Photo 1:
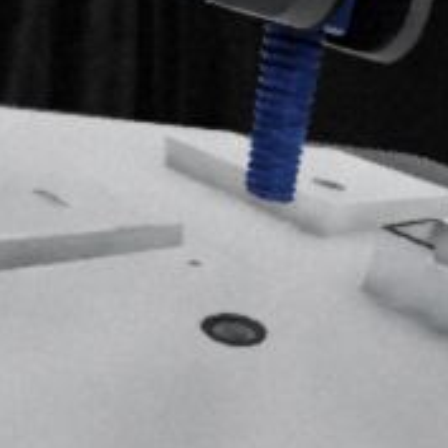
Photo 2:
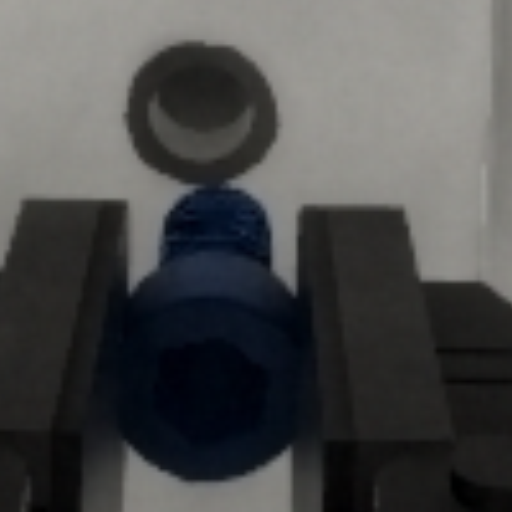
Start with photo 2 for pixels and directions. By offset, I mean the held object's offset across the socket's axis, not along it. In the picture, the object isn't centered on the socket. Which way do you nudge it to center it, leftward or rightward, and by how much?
Leftward, 1.9 mm
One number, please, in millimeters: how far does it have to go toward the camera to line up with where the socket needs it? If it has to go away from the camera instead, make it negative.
+2.0 mm
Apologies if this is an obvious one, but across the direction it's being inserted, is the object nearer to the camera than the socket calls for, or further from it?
further
